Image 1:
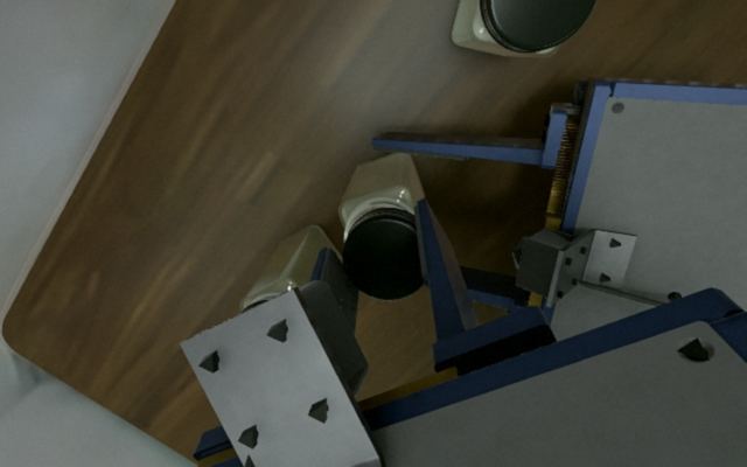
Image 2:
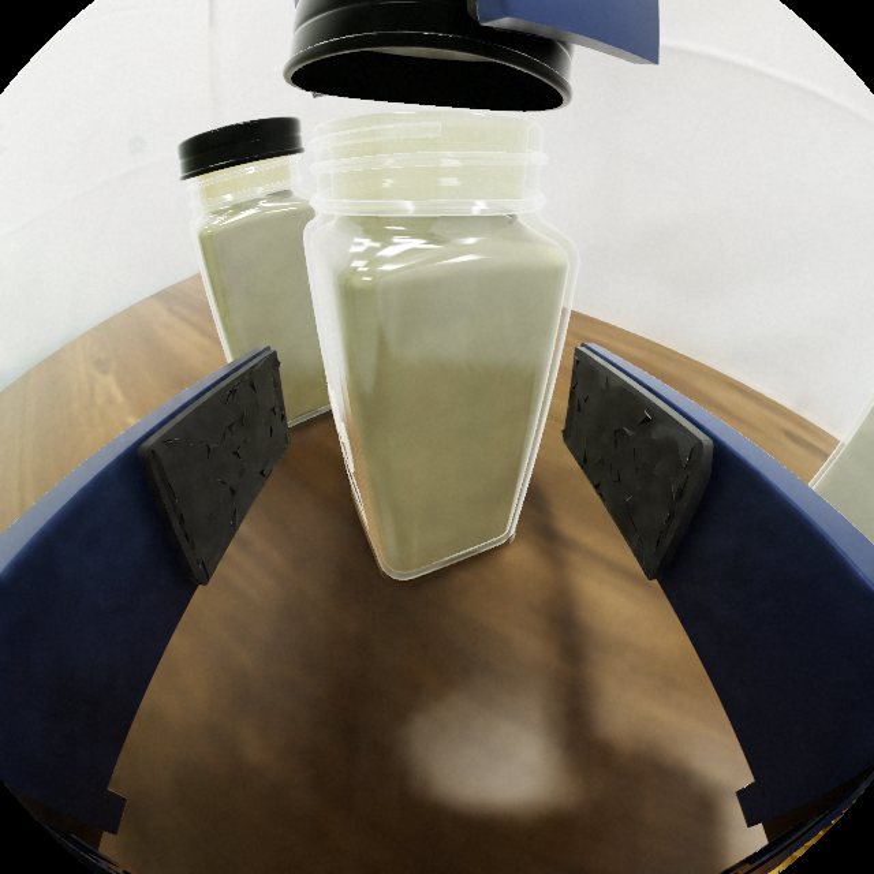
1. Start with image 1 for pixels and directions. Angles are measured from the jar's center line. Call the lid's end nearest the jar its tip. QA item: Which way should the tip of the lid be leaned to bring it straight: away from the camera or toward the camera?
The tip should be leaned 6° toward the camera.
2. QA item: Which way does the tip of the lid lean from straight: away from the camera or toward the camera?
The tip leans 6° away from the camera.
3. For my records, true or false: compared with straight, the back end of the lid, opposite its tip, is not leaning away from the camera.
True
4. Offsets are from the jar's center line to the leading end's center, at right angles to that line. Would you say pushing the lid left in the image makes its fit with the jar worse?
No
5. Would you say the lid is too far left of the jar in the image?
No
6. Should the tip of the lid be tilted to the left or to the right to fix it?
The tip should be tilted to the left.
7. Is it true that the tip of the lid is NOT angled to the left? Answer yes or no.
yes
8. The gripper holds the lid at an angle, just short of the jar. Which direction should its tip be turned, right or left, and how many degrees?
Left, 4 degrees
